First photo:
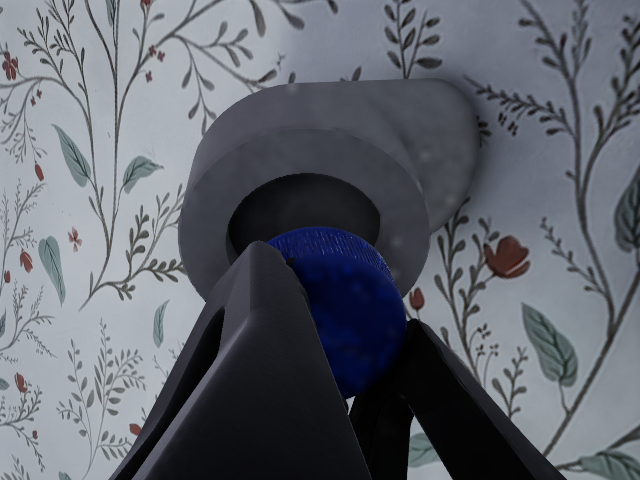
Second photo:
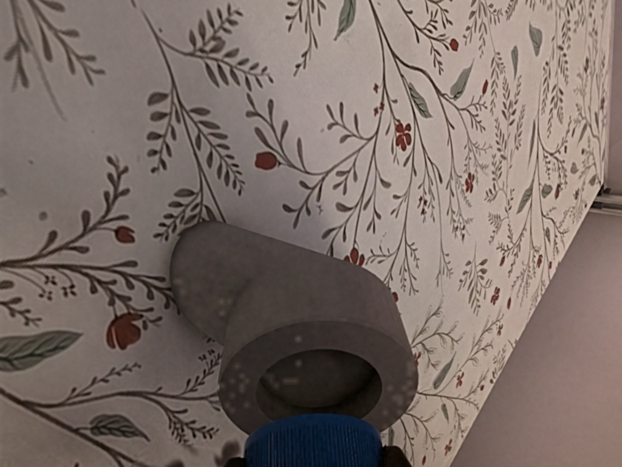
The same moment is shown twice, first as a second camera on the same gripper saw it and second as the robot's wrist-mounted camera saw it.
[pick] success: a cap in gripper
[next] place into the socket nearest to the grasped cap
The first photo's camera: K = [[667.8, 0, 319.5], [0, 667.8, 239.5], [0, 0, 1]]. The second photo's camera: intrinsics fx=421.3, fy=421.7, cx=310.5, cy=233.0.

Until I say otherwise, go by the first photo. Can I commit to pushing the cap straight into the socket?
No. Swing the cap's tail end 6° left and 8° to the far side, pivoting on its leading end. Move the cap 3 mm to the near side. Then push it straight in.
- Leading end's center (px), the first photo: [313, 301]
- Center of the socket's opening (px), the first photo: [305, 245]
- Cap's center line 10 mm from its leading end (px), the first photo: [321, 329]
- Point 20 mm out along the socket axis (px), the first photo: [310, 306]
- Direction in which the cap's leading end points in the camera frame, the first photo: [-0.15, -0.40, 0.90]
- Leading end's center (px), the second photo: [312, 445]
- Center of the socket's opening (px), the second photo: [319, 393]
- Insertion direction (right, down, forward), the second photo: [-0.05, -0.53, 0.85]
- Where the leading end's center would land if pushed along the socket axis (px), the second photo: [309, 389]
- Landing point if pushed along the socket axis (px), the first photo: [309, 257]
